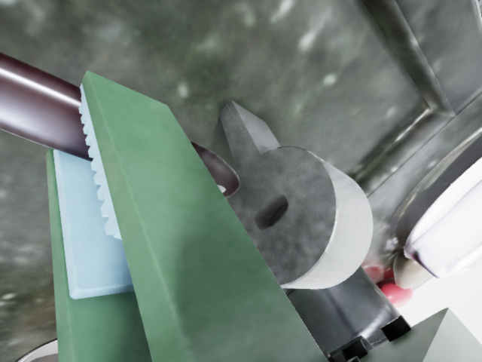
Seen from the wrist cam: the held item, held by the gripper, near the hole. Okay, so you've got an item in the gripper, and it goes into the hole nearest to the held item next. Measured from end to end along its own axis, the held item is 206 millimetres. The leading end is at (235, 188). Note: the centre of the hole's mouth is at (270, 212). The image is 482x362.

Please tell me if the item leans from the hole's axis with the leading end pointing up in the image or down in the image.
down
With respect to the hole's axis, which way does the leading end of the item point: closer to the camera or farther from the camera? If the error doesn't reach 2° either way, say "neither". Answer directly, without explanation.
closer
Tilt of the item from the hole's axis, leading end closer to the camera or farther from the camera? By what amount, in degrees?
closer, 5°
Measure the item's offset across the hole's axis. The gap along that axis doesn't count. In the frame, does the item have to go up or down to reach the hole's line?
It has to go down in the frame.
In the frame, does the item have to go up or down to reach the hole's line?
It has to go down in the frame.
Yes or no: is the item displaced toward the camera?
No
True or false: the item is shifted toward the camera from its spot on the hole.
False
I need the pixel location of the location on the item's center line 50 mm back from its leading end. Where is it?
(104, 135)
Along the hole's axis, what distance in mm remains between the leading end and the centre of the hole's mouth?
19.8 mm
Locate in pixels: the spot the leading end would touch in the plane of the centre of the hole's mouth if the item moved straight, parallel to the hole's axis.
(267, 200)
